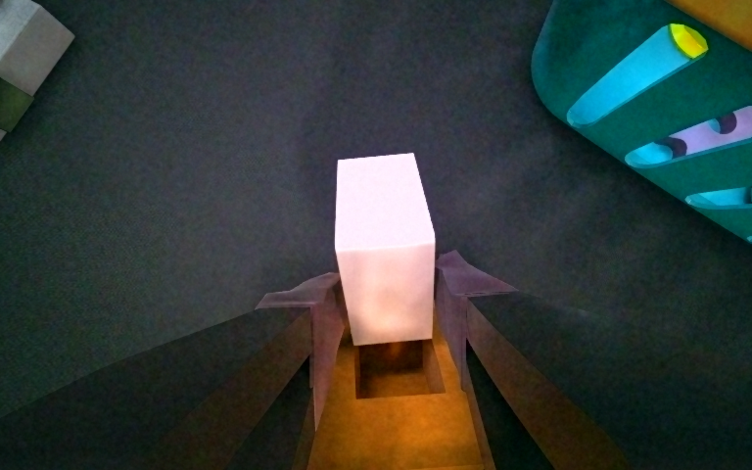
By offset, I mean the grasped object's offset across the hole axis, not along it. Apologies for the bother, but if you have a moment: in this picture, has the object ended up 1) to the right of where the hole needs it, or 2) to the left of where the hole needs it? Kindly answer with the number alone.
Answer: 2

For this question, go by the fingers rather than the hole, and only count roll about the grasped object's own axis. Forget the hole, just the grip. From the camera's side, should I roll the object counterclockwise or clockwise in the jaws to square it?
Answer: clockwise

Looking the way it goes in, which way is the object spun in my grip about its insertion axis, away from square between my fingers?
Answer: Counterclockwise

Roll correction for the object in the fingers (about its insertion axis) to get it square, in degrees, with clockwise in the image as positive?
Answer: 4°

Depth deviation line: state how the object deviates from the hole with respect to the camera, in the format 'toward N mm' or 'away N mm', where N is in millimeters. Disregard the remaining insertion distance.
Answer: away 11.9 mm

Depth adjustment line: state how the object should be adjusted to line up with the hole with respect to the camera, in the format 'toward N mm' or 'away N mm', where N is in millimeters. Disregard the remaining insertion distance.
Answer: toward 11.9 mm

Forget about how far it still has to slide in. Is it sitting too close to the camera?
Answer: No

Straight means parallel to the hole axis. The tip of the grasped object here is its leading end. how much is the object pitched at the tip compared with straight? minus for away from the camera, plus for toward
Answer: -21°
